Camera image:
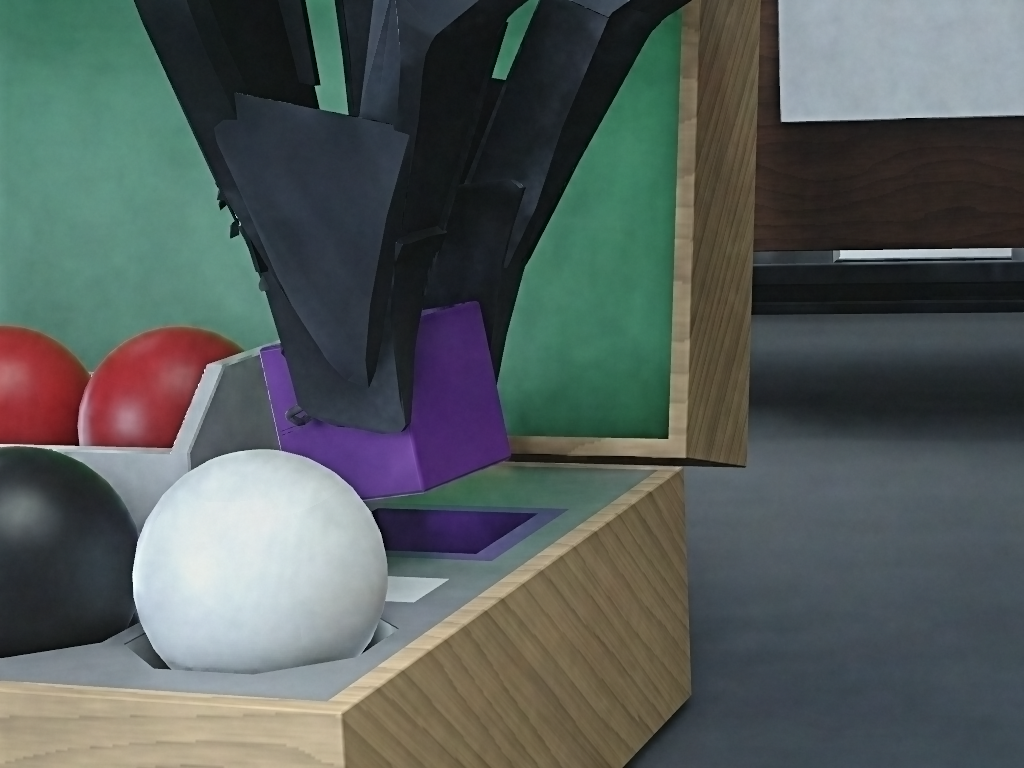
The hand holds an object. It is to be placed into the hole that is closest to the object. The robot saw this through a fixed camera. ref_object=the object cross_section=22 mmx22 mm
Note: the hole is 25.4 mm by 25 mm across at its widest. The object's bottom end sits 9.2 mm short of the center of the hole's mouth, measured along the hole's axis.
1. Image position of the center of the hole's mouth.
[424, 530]
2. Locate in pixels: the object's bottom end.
[403, 484]
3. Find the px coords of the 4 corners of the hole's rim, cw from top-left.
[304, 547], [380, 507], [539, 513], [473, 554]
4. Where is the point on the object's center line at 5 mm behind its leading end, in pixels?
[396, 447]
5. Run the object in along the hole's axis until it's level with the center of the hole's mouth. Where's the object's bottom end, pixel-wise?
[407, 550]
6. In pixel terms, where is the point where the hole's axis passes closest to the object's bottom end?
[421, 465]
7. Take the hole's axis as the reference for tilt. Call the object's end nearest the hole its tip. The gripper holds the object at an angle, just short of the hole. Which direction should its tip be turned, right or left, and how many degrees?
Left, 9 degrees
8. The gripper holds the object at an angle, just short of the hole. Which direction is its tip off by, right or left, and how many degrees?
Right, 9 degrees
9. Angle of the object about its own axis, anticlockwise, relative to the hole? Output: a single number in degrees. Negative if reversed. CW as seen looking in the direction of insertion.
-11
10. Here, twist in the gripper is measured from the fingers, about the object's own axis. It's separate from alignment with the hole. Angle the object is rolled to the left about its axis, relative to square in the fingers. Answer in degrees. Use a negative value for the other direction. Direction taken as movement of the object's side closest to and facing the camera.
7
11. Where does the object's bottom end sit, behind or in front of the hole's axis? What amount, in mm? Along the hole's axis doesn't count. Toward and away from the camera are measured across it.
12 mm in front
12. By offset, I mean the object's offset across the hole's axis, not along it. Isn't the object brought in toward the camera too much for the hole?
Yes
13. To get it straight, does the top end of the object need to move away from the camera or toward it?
Toward
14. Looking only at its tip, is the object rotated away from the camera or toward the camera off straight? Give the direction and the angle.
Toward the camera, 5°
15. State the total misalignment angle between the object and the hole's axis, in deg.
10
